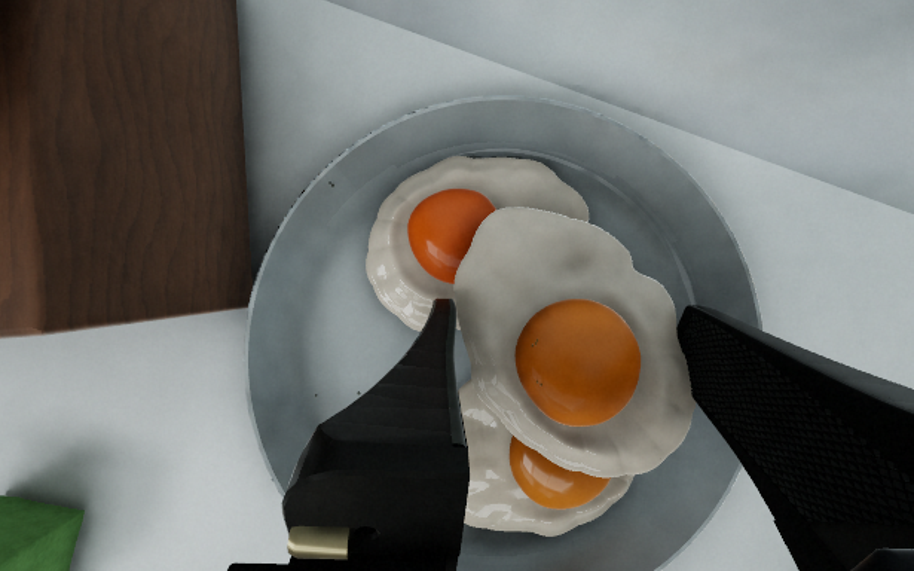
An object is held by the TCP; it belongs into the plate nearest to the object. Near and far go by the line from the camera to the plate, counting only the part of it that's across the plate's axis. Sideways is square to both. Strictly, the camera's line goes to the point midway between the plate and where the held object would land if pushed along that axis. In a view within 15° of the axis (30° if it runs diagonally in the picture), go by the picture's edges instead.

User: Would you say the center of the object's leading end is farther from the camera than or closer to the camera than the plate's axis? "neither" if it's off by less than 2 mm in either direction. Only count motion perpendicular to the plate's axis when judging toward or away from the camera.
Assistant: farther
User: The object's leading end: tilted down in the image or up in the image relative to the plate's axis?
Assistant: down
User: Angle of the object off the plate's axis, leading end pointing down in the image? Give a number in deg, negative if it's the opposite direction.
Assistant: 5.5
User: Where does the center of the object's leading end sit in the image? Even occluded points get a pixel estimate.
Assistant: (570, 337)
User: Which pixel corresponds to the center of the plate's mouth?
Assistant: (509, 353)
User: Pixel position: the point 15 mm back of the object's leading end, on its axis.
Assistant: (591, 339)
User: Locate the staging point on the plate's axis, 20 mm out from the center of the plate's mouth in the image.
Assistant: (525, 367)
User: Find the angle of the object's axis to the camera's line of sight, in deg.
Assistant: 23.0 deg
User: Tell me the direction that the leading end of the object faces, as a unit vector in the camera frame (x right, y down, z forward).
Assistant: [-0.05, 0.13, 0.99]
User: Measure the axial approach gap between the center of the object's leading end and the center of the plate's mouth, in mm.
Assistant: 5.0 mm
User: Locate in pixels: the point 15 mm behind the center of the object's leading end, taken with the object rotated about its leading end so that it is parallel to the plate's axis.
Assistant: (590, 345)
